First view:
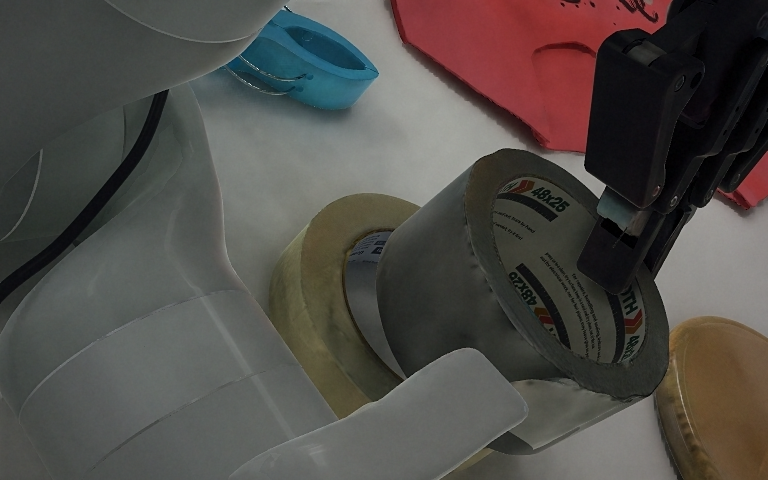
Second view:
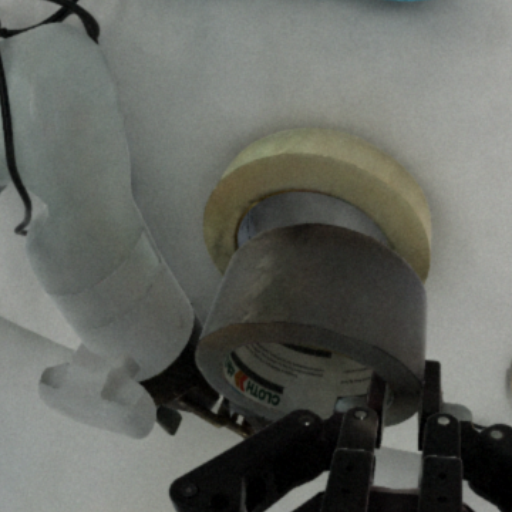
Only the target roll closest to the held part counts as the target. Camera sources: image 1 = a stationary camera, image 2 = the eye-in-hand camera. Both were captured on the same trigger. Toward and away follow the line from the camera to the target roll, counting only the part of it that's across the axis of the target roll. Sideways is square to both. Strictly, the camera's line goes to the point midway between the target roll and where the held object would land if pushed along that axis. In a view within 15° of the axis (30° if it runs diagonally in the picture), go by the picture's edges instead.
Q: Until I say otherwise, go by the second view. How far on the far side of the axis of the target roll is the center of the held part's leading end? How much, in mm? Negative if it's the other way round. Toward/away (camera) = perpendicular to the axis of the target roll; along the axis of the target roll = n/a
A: 14
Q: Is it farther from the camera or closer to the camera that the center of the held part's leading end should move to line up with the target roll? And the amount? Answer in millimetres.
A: closer, 14 mm
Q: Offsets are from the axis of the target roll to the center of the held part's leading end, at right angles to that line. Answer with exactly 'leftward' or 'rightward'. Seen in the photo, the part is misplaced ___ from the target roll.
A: rightward
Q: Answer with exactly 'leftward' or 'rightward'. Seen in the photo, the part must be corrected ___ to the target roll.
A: leftward
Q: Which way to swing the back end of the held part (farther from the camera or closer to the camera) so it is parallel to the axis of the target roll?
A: closer
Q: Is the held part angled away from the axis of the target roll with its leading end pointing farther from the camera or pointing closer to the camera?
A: closer
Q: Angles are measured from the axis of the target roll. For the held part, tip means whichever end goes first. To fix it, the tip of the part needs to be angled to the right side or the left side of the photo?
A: It needs to be angled to the right side.
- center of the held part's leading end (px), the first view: (478, 330)
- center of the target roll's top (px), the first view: (427, 312)
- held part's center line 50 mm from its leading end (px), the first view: (570, 266)
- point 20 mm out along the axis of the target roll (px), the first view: (458, 285)
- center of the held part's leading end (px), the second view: (325, 298)
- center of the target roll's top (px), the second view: (312, 257)
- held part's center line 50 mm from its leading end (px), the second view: (306, 388)
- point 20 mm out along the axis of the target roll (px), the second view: (302, 286)
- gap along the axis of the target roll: 12 mm
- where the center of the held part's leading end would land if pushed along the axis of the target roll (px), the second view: (329, 281)
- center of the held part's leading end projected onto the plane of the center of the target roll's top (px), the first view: (460, 345)
